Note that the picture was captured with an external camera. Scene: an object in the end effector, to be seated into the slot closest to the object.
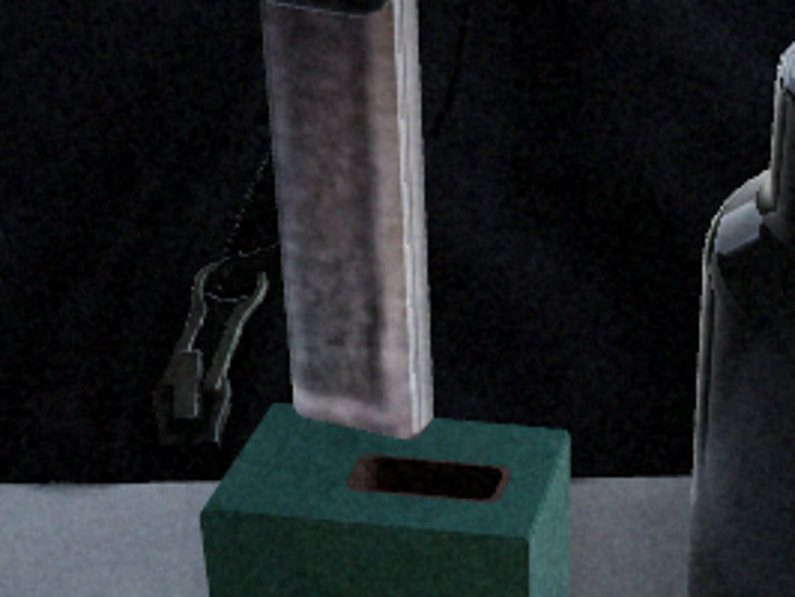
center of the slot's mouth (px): [429, 478]
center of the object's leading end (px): [364, 420]
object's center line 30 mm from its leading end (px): [343, 62]
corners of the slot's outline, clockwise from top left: [368, 455], [505, 468], [491, 501], [351, 488]
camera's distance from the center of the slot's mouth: 14.7 cm
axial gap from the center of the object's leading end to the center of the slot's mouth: 8.1 mm
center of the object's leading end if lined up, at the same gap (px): [425, 396]
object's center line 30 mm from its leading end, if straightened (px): [341, 64]
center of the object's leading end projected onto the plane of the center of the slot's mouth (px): [370, 503]

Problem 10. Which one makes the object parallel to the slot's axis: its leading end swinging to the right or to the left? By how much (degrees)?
0°

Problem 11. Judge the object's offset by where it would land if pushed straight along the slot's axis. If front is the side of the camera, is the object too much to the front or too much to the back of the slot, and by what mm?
Too much to the front, 2.9 mm.

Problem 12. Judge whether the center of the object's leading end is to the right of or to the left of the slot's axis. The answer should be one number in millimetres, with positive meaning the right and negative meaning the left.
-4.8

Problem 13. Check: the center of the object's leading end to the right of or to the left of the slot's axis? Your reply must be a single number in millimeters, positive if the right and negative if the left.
-4.8

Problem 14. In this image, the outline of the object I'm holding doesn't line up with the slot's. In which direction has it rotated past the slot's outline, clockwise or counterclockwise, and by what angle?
Clockwise, 11°.

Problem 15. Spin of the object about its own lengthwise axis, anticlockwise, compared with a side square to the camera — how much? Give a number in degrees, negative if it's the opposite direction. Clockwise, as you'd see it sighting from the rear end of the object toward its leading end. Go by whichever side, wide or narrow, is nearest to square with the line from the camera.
-30
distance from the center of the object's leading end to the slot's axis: 5.6 mm
